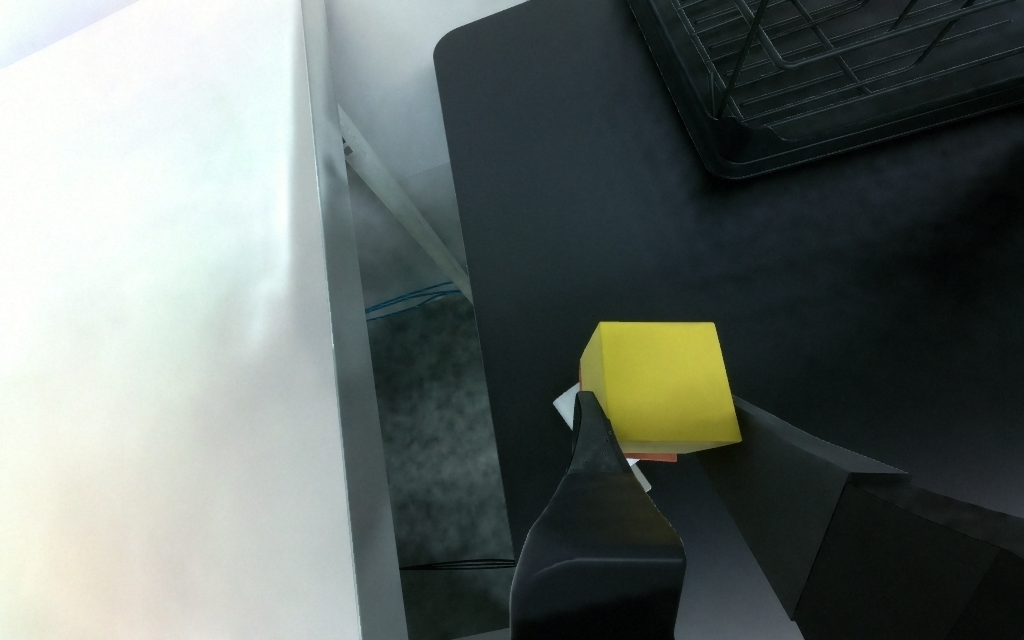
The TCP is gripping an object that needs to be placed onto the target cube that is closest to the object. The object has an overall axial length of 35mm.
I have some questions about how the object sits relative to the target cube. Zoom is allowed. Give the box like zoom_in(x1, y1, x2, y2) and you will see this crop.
zoom_in(520, 310, 730, 520)
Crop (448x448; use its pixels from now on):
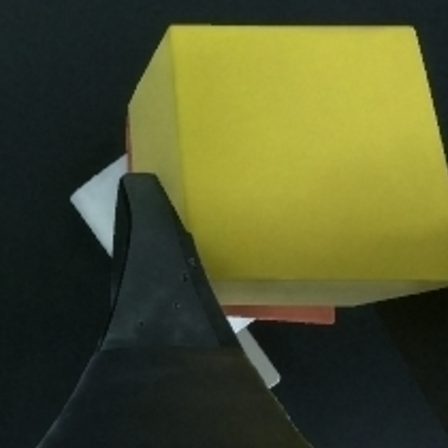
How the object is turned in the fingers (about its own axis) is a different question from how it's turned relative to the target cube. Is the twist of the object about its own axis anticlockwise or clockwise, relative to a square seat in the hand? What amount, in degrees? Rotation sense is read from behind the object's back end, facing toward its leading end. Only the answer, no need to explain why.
0°
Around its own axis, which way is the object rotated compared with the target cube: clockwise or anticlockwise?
Anticlockwise
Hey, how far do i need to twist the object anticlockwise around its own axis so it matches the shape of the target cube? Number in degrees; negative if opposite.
-4
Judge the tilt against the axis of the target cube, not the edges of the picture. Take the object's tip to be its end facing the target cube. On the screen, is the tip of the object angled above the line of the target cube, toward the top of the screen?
No
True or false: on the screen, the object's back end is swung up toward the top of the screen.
True
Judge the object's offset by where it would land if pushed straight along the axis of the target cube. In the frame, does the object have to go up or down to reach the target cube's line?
It has to go down in the frame.
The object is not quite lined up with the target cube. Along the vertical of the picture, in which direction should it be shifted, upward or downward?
Downward
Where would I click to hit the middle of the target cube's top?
(225, 212)
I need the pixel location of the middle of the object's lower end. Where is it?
(235, 199)
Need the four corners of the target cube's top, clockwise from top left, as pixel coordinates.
(126, 112), (323, 116), (338, 326), (125, 310)
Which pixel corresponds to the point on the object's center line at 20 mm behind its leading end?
(273, 170)
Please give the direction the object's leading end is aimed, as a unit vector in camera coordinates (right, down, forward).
[0.02, 0.42, 0.91]
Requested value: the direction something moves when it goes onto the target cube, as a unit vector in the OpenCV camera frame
[0.21, 0.30, 0.93]
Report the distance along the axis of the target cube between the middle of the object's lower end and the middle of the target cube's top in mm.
Hard to tell when looking along the axis: about 0 to 12 mm. A look from the side would settle it.
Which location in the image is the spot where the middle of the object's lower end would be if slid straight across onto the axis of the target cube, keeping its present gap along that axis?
(228, 209)
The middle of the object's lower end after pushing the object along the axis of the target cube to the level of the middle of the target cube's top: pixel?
(231, 202)
